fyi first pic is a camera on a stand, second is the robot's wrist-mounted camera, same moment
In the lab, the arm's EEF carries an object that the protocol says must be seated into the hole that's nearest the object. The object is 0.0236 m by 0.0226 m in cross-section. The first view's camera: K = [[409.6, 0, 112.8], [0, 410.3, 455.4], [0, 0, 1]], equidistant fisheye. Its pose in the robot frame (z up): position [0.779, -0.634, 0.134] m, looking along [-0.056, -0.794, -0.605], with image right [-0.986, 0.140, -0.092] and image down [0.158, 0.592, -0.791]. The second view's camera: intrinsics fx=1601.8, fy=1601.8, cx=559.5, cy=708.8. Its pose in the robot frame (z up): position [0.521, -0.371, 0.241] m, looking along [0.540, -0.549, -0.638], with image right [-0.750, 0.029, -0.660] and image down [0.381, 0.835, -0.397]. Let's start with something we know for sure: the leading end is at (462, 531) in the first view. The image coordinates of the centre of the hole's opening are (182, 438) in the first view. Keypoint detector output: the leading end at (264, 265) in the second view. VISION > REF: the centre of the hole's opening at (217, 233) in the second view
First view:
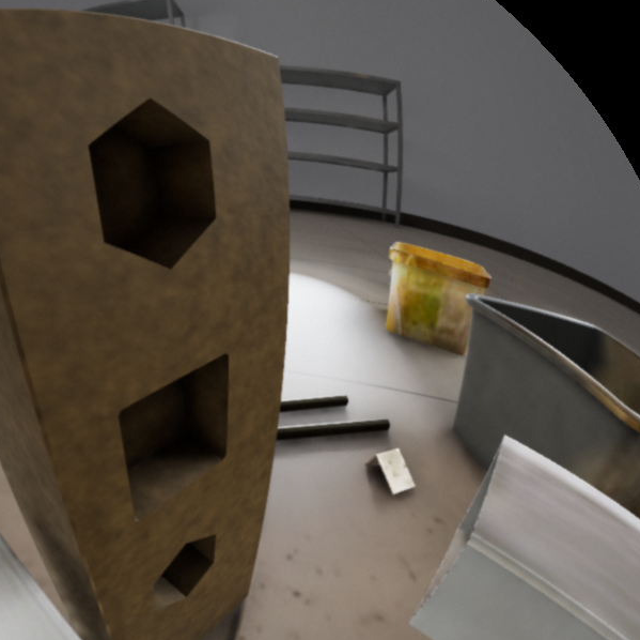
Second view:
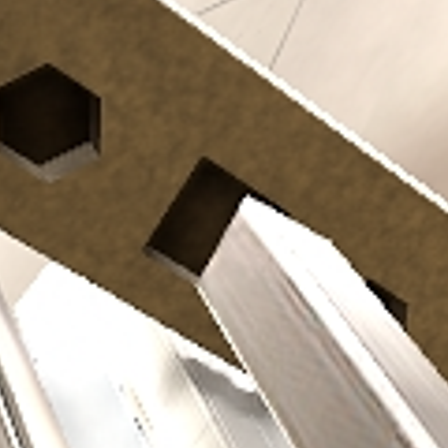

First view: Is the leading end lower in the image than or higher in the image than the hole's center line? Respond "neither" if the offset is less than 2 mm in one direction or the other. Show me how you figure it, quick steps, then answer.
Leading end at (462, 531), hole at (182, 438)
Gap along the axis ≈ 53.9 mm
Pushed straight in, it lands at (205, 393)
Its miss has a component of 51.0 px toward the top of the picture
Scale that way ≈ 4.98 px/mm
Offset = 51.0 / 4.98 = 10.2 mm
Answer: higher
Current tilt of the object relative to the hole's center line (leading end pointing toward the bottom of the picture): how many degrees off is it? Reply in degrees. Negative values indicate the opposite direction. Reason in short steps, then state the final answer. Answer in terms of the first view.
Leading end at (462, 531)
10 mm back along its center line: (513, 563)
If it were straight, that would be at (512, 564)
The difference has a component of 0.6 px toward the top of the picture
At about 6.9 px/mm, that's 0.6 / 6.9 = 0.1 mm
Its back end leans asin(0.1 / 10) = 1° that way, so its leading end points toward the bottom of the picture
Answer: 1
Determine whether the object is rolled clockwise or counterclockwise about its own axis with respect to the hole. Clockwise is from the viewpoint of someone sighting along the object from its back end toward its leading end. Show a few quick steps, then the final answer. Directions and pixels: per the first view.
Across its leading end, its midline runs from (436, 572) to (492, 478)
Matched to the hole, that would run from (434, 576) to (493, 474)
So it's rolled about 5° counterclockwise
Answer: counterclockwise
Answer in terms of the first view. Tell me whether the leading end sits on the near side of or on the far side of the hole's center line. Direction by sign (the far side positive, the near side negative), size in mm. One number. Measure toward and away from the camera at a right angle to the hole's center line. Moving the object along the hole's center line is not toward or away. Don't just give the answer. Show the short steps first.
The first view: leading end at (462, 531), hole at (182, 438)
The second view: leading end at (264, 265), hole at (217, 233)
Let g be the gap along the axis, d the offset away from the first view's camera, and s the offset downward in the first view
s ≈ -10.2 mm
In the first view it looks 44.0 mm out along the axis: 0.82 g + 0.57 d + 0.04 s = 44.0
In the second view it looks 4.2 mm across the axis (right is positive): 0.92 d - 0.4 s = 4.2
Solving: g = 54.1 mm, d = 0.1 mm
Answer: 0.1
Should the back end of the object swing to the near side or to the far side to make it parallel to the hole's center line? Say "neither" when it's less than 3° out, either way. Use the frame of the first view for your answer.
neither
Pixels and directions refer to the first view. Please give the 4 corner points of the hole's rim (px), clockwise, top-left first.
(117, 412), (228, 351), (226, 457), (135, 523)
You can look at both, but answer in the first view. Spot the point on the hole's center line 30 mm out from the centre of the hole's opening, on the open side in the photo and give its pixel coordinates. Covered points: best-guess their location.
(309, 514)
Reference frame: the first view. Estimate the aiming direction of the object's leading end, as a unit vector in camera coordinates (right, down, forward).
[-0.59, -0.42, 0.68]
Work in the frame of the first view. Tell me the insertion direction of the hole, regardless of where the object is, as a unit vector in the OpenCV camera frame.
[-0.61, -0.44, 0.66]
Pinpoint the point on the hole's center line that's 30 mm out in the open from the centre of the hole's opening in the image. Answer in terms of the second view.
(247, 273)
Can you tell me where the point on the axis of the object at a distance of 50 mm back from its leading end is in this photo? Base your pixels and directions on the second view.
(322, 347)
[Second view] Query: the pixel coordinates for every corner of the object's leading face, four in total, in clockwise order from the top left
(246, 194), (332, 243), (281, 332), (195, 288)
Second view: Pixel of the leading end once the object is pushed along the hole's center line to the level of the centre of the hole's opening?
(208, 193)
